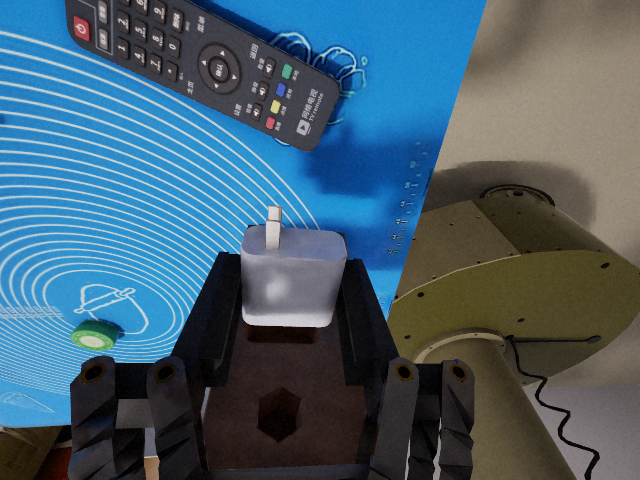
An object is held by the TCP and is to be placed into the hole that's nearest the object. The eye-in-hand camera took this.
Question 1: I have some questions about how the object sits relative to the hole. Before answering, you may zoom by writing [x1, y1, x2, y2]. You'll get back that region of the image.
[150, 150, 440, 440]
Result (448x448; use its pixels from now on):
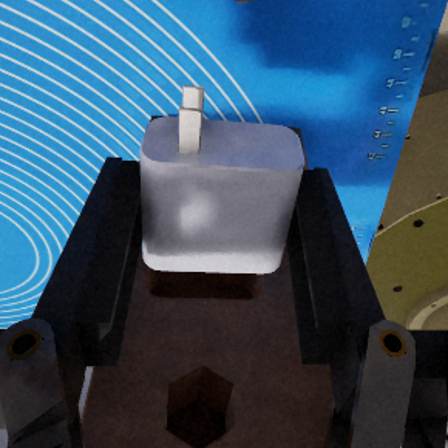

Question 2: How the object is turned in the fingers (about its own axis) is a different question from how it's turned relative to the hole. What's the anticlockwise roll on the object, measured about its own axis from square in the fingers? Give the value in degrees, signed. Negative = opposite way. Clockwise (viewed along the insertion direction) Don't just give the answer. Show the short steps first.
Across its leading end, its midline runs from (145, 241) to (279, 246)
Square in the fingers, that would run from (145, 241) to (279, 246)
So it's rolled about 0°
=> 0

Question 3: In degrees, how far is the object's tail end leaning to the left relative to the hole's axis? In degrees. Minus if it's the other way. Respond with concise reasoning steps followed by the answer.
Leading end at (213, 243)
50 mm back along its center line: (225, 128)
If it were straight, that would be at (228, 136)
The difference has a component of 3.8 px to the left
At about 3.45 px/mm, that's 3.8 / 3.45 = 1.1 mm
Its tail end leans asin(1.1 / 50) = 1° that way, so its leading end points to the right
=> 1

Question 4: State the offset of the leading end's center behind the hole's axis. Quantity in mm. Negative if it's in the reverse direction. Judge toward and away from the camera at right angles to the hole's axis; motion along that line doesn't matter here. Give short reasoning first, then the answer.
Leading end at (213, 243), hole at (206, 270)
Gap along the axis ≈ 31.6 mm
Pushed straight in, it lands at (207, 292)
Its miss has a component of 21.4 px toward the viewer
Scale that way ≈ 2.15 px/mm
Offset = 21.4 / 2.15 = 10.0 mm
=> -10.0

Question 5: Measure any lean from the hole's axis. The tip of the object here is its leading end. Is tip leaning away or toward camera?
toward

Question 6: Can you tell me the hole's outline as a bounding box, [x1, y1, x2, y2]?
[142, 243, 265, 299]

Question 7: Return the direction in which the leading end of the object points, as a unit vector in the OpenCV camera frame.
[-0.13, 0.82, 0.56]

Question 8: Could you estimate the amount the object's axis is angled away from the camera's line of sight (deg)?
42
